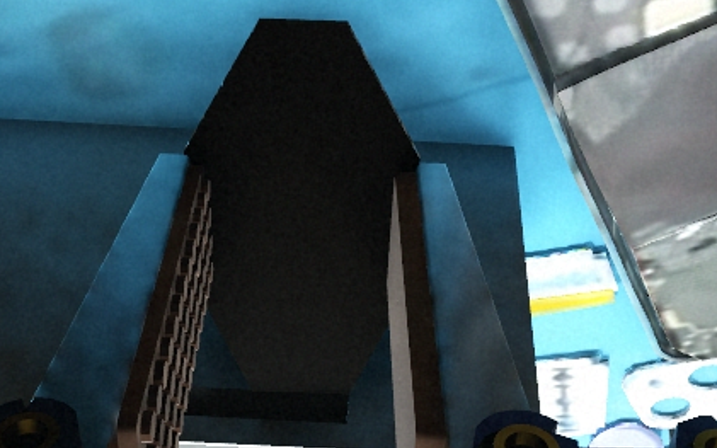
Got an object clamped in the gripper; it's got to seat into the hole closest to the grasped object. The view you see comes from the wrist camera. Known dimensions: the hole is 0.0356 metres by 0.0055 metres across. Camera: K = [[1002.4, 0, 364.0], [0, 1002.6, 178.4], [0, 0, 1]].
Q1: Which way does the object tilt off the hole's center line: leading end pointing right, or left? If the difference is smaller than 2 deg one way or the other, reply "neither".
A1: neither

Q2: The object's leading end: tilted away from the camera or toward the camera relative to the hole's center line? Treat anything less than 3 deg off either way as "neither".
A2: toward

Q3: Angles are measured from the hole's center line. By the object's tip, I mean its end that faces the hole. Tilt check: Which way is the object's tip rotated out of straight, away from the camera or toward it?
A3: The tip is rotated 18° toward the camera.

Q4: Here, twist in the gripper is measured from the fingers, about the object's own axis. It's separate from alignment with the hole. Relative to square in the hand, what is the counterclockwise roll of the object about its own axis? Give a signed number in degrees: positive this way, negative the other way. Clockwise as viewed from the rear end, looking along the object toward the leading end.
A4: -1

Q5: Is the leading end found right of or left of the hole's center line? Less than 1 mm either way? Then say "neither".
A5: right

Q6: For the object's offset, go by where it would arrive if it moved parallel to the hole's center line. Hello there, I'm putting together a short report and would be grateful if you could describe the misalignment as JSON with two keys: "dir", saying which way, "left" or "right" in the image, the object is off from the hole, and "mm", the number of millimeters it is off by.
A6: {"dir": "right", "mm": 9.8}
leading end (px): x=300, y=389
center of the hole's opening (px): x=242, y=403
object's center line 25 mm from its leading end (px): x=301, y=263
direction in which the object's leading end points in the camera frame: [-0.04, 0.88, 0.48]
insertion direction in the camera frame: [-0.04, 0.68, 0.73]
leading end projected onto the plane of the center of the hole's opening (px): x=300, y=402
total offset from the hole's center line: 9.8 mm
